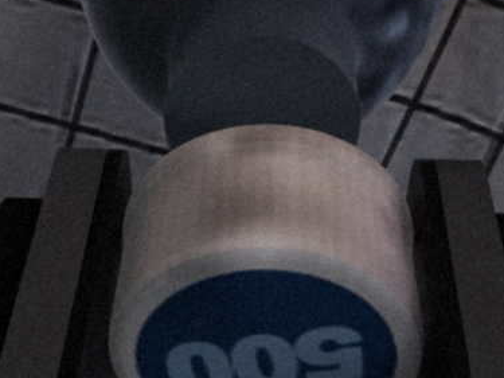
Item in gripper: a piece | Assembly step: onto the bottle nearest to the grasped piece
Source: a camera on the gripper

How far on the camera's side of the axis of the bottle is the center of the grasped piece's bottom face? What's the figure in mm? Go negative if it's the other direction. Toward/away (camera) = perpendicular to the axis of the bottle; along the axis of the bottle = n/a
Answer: -0.2

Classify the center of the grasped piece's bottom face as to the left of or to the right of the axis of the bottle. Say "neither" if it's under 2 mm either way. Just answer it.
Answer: neither

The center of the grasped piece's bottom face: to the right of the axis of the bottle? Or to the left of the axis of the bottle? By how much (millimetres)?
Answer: Right, 0.6 mm

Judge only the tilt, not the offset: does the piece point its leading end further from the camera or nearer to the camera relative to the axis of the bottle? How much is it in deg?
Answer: Nearer, 4°

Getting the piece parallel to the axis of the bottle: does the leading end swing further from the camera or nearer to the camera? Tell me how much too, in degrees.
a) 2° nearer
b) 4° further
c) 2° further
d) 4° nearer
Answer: b

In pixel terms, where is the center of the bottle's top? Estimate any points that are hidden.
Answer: (262, 123)

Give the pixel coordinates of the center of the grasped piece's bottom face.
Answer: (267, 238)

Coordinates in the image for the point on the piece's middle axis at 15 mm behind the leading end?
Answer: (266, 345)

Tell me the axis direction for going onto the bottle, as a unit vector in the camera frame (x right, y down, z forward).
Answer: [-0.01, -0.55, 0.83]

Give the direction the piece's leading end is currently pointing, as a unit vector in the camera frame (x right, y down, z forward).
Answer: [0.00, -0.61, 0.79]

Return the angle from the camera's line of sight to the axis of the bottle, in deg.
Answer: 33°

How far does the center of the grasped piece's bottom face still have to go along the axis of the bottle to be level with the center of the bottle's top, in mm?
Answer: 22.6 mm

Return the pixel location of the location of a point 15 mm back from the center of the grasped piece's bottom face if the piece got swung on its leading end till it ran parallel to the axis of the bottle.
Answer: (268, 337)

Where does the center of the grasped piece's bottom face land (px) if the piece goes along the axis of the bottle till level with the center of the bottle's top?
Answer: (267, 125)
